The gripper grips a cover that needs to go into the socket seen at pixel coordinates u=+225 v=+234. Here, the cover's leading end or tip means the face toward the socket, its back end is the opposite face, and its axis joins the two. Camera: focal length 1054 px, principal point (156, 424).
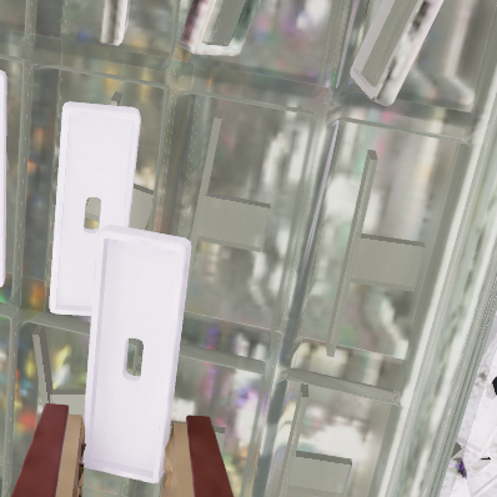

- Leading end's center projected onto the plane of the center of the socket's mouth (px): (188, 276)
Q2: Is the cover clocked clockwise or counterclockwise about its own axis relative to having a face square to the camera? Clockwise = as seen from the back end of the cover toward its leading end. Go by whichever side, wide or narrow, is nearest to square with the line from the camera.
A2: Counterclockwise
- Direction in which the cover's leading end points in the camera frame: [0.26, -0.44, 0.86]
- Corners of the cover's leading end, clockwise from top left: (104, 221), (193, 238), (164, 475), (86, 457)
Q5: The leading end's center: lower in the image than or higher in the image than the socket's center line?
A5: Lower
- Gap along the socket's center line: 30.9 mm
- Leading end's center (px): (136, 355)
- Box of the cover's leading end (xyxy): [86, 221, 193, 475]
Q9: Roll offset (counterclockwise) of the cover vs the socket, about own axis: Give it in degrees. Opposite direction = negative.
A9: 1
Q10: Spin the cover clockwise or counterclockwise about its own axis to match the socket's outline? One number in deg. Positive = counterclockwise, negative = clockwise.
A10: -1
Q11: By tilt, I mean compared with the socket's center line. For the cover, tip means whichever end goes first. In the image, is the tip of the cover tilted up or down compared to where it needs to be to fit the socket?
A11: down
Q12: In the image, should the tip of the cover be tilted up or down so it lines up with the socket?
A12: up
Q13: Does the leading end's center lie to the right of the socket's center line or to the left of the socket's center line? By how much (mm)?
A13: Left, 5.9 mm
